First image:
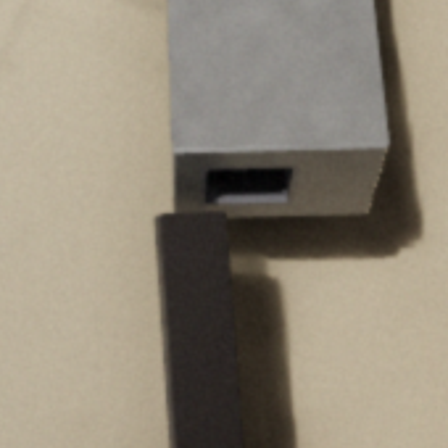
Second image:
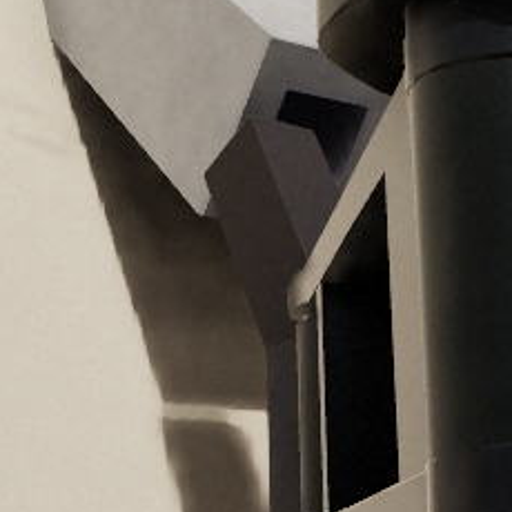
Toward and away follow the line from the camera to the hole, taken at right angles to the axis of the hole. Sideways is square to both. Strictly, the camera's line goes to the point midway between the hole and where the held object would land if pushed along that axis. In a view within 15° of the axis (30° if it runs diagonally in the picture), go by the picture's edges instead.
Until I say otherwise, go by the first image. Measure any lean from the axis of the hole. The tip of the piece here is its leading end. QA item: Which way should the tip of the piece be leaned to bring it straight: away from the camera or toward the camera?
The tip should be leaned 21° away from the camera.

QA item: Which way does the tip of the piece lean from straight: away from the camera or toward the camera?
The tip leans 21° toward the camera.

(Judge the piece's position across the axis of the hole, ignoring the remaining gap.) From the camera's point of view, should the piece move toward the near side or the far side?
Toward the near side.

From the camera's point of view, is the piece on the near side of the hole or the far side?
The far side.

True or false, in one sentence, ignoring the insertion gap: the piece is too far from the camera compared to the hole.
True, it is too far from the camera.

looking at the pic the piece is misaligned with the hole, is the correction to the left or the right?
to the right

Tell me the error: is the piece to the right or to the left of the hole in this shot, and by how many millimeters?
To the left, 7 millimeters

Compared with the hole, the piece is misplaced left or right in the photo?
Left
